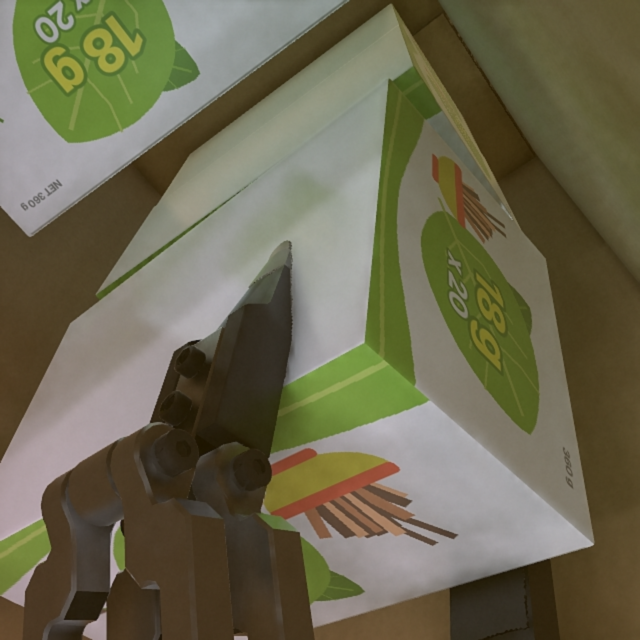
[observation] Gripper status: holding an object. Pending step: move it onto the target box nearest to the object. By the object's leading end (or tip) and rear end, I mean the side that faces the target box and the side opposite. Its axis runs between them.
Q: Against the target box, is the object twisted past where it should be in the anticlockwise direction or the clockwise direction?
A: anticlockwise
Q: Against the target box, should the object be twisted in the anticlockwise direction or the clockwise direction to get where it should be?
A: clockwise
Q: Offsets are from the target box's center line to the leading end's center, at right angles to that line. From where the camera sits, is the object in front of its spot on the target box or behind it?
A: in front
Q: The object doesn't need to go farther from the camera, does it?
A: Yes, it does.
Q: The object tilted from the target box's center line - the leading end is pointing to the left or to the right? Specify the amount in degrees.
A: Right, 2°
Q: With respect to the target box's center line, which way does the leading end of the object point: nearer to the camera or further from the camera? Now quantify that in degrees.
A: Nearer, 15°
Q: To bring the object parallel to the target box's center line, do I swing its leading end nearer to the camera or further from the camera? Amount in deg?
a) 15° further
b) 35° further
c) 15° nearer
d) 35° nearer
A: a
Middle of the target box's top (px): [303, 269]
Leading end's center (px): [287, 291]
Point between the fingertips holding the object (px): [389, 337]
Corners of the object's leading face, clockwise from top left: [70, 321], [389, 74], [546, 256], [224, 429]
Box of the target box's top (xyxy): [92, 64, 527, 426]
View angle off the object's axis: 43°
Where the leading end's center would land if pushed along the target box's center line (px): [295, 250]
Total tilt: 15°
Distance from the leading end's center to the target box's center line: 0.76 cm
